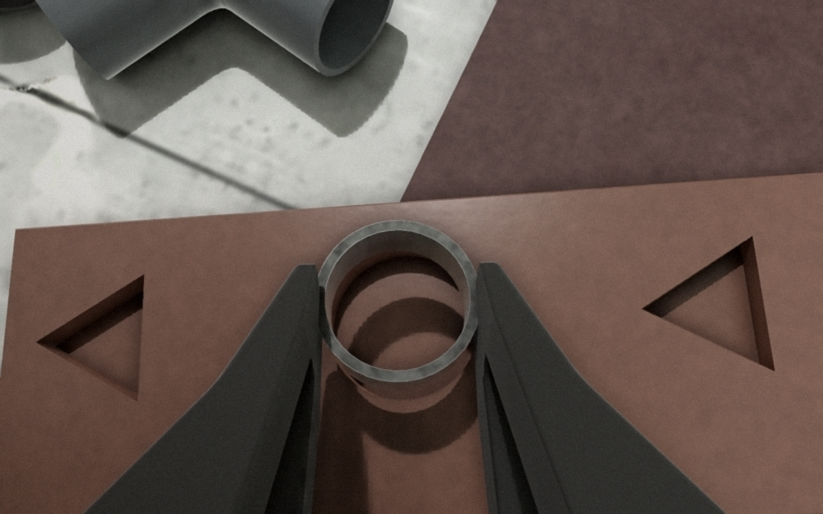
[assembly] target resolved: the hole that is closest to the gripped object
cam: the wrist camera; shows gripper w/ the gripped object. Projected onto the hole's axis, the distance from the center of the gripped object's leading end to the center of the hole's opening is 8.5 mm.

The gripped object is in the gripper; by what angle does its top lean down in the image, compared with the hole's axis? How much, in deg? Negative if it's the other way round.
-4
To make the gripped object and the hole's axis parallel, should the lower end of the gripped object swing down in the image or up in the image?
up
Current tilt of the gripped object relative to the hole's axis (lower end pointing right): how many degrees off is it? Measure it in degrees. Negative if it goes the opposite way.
-6
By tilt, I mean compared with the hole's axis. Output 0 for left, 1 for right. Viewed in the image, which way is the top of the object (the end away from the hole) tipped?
1
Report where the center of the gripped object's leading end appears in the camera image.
(397, 313)
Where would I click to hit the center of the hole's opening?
(402, 321)
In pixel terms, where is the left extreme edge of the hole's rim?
(327, 323)
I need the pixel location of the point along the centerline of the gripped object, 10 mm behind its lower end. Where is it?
(397, 299)
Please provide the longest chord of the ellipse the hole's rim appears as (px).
154
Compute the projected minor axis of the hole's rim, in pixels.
150
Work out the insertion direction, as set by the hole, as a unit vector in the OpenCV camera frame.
[0.10, 0.24, 0.97]
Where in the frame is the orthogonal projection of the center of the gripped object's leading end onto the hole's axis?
(397, 314)
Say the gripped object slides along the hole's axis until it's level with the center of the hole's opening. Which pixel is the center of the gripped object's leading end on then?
(403, 321)
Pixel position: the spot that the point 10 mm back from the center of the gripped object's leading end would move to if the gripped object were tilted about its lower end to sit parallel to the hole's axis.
(390, 303)
